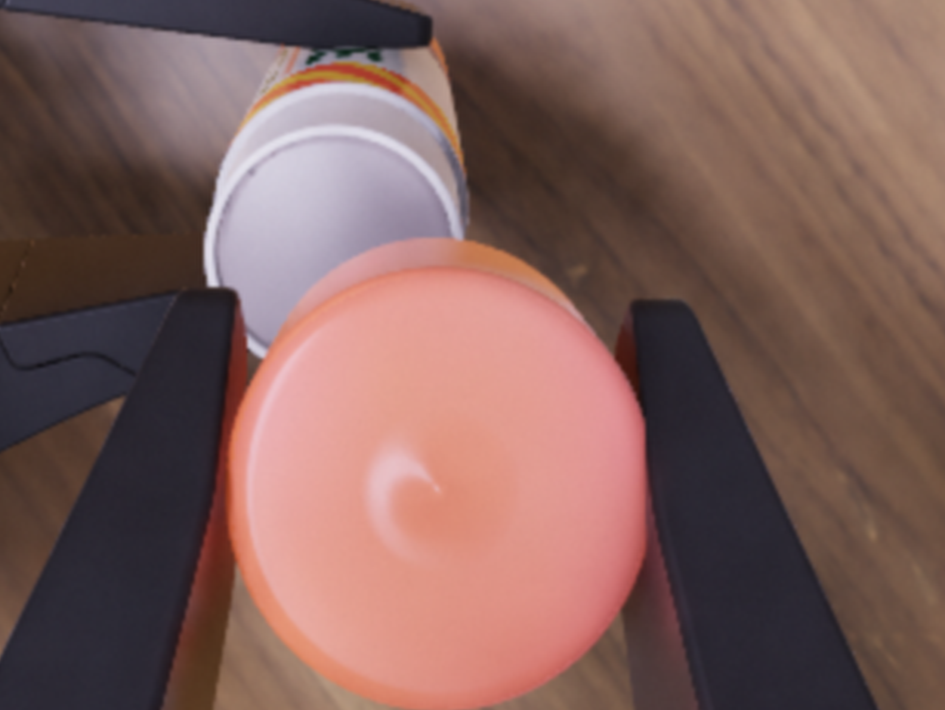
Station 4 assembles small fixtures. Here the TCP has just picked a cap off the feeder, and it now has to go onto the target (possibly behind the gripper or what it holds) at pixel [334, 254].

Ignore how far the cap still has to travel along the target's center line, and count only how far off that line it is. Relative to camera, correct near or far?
Near

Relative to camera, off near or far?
Far

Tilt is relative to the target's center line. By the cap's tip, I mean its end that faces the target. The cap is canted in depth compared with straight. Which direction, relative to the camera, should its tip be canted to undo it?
Toward the camera

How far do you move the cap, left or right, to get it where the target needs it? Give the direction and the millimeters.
8.9 mm left
